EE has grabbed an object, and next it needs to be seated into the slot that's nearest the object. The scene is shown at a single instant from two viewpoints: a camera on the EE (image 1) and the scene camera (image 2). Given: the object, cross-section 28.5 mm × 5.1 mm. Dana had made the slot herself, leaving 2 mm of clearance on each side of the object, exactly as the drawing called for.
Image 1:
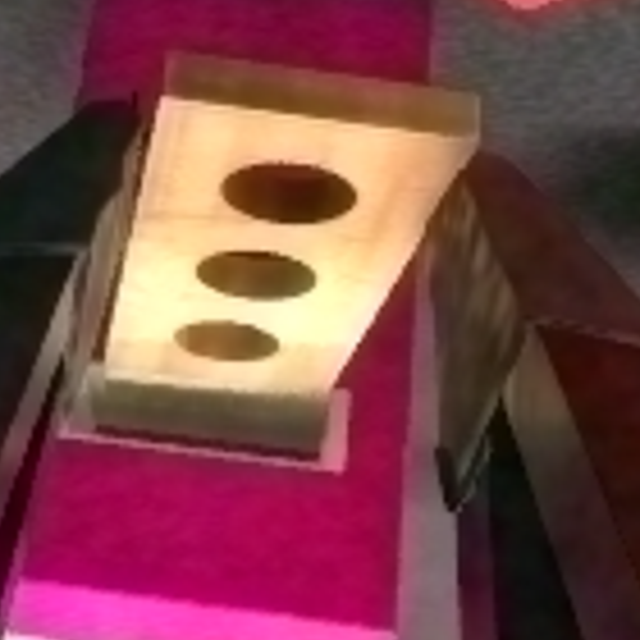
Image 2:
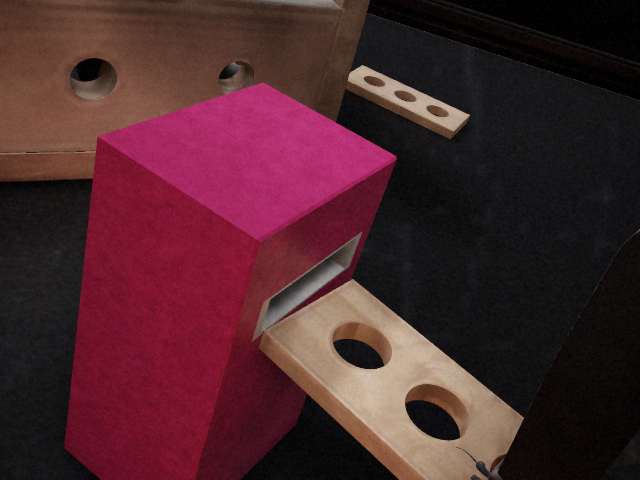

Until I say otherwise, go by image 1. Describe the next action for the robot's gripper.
Tilt the object's tail end 8° left, pivoting on its leading end. Turn it 2° clockwise, as seen from its tail end. Move the object 2 mm left and 6 mm towards the camera. Then guide it straight in.

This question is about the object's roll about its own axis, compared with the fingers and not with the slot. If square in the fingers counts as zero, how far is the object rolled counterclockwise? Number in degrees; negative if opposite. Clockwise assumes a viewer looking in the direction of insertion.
1
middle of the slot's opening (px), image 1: [199, 412]
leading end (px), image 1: [215, 364]
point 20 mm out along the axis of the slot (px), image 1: [196, 359]
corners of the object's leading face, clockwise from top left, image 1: [107, 330], [326, 360], [324, 398], [102, 368]
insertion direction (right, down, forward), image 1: [0.02, 0.51, 0.86]
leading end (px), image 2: [307, 311]
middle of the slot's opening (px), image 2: [311, 282]
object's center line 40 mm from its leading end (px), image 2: [456, 440]
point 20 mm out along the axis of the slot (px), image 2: [390, 334]
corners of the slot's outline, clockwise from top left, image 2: [270, 299], [356, 237], [344, 268], [259, 333]
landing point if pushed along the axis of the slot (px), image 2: [300, 306]
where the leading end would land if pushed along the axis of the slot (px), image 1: [216, 369]
